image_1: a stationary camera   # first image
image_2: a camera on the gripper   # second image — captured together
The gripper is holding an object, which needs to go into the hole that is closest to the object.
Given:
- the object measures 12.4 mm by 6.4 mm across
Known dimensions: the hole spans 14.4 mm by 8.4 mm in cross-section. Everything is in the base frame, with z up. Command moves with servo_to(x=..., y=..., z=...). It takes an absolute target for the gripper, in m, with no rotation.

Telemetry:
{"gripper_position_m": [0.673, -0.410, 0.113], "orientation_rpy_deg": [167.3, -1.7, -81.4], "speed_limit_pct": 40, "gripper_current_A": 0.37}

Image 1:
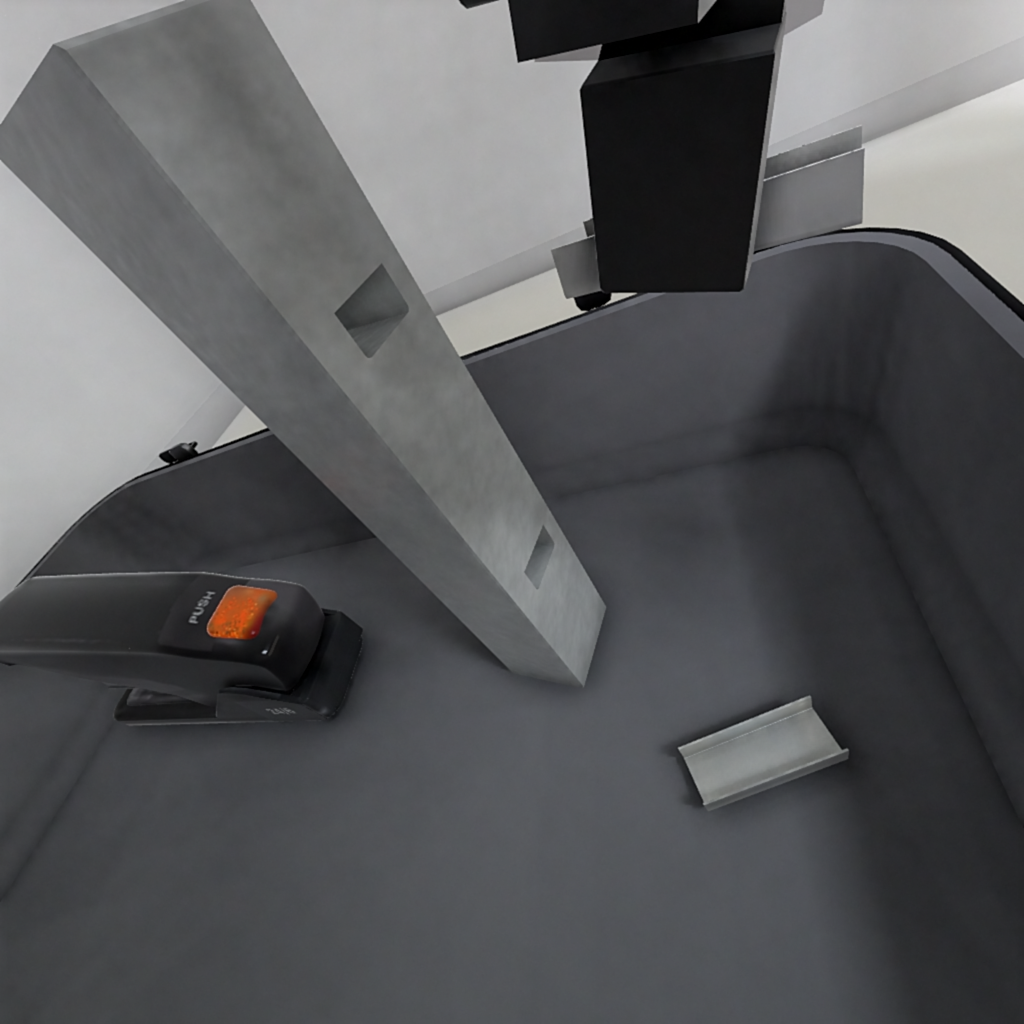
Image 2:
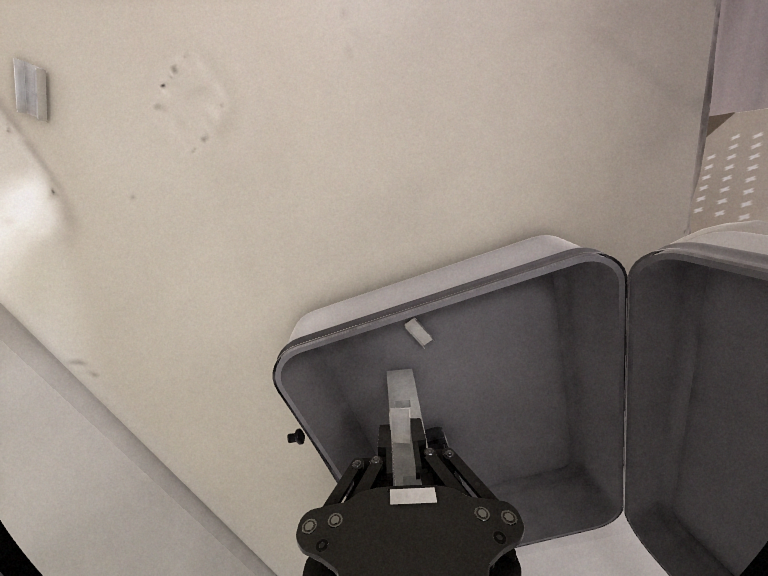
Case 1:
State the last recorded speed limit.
40%
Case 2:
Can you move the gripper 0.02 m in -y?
servo_to(x=0.673, y=-0.430, z=0.113)
